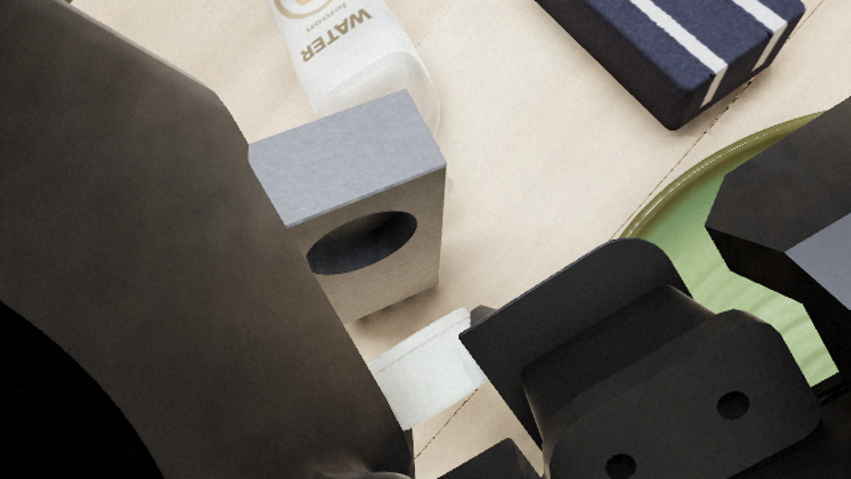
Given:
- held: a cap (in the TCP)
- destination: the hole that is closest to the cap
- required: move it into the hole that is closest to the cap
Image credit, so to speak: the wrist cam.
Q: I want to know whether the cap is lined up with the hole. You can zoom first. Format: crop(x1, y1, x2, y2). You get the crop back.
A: crop(190, 139, 530, 479)
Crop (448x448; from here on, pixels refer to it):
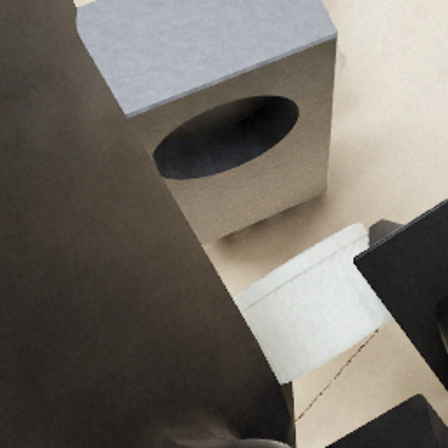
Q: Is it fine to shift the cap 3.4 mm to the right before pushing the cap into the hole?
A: Not yet. That move goes the wrong way. Tilt the cap's tail end 7° to the left and 7° toward the viewer, pivoting on its leading end. Shift the cap 3.4 mm to the left. Then push it straight in.
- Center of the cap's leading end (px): (296, 261)
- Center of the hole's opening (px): (227, 140)
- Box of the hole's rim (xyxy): [150, 95, 298, 179]
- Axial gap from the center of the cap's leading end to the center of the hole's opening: 32.5 mm
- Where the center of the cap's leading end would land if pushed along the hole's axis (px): (240, 133)
